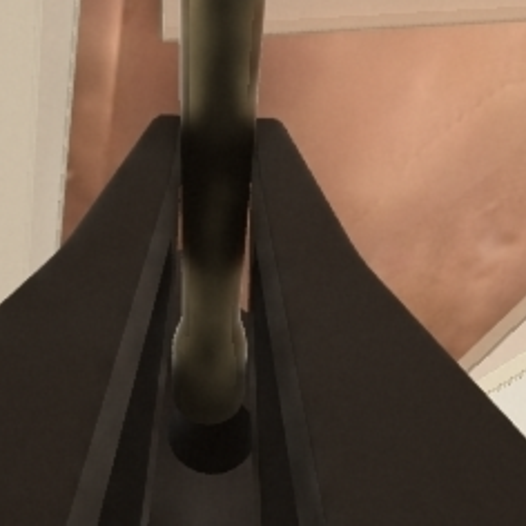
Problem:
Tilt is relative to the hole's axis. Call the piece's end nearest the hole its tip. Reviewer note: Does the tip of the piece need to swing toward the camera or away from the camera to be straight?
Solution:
The tip needs to swing 7° away from the camera.
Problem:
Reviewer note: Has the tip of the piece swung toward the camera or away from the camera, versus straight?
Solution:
The tip has swung 7° toward the camera.
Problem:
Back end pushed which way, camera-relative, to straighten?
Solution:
Toward the camera.
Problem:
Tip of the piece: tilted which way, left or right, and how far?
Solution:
2° to the right
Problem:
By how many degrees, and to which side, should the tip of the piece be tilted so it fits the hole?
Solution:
2° to the left
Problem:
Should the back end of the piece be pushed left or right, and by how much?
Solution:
Right, 2°
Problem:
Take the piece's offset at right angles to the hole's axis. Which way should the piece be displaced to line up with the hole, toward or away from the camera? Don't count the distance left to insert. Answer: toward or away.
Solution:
toward
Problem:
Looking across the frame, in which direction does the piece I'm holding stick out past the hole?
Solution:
To the left.
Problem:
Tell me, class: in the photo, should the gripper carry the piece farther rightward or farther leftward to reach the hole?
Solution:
It should carry it farther rightward.
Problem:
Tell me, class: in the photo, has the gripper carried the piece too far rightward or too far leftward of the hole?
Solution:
It has carried it too far leftward.
